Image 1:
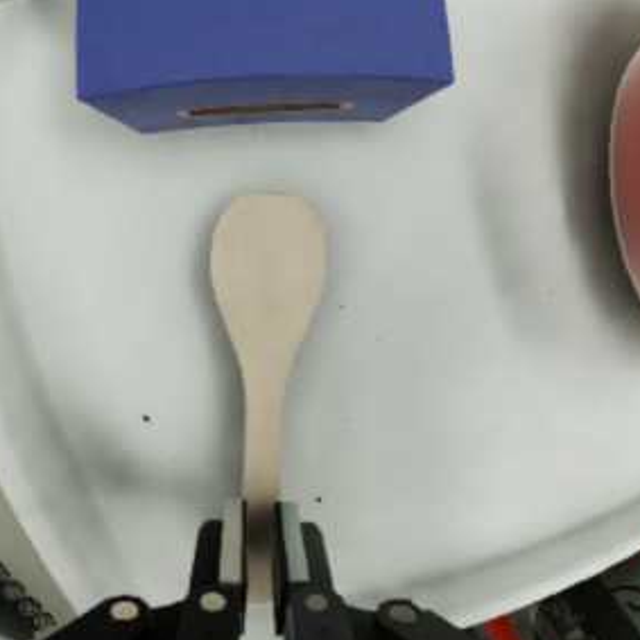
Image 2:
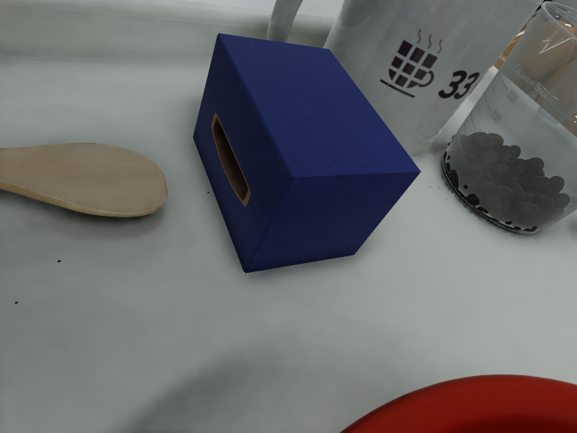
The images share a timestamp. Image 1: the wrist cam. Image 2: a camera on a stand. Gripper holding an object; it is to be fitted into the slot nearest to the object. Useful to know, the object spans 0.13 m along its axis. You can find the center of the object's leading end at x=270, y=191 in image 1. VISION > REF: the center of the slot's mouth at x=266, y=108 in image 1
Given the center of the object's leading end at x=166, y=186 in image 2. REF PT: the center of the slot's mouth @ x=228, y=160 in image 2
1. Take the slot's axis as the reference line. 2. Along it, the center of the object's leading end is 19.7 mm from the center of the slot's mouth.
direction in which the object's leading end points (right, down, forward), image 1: [0.03, -0.98, -0.18]
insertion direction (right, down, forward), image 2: [0.86, -0.08, 0.50]
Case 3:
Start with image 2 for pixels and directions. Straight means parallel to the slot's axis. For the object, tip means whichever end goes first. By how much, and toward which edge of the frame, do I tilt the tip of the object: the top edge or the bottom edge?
9° toward the top edge
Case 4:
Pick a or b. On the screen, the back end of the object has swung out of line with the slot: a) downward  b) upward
b
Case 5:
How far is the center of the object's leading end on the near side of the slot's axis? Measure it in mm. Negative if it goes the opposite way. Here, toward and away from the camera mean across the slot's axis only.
-8
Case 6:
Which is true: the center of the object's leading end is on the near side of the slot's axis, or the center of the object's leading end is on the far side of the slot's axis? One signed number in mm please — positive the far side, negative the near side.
8
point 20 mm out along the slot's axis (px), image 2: x=170, y=161
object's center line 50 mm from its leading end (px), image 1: x=265, y=381
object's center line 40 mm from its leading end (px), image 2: x=27, y=171
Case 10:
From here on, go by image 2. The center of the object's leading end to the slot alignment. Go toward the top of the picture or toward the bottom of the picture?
up
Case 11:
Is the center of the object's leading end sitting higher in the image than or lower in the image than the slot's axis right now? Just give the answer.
lower
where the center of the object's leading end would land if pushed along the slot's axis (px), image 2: x=220, y=184
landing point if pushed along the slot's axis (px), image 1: x=266, y=117
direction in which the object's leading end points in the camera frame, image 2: [0.84, 0.07, 0.54]
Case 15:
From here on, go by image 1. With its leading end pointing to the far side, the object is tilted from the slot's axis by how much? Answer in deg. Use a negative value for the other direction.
8
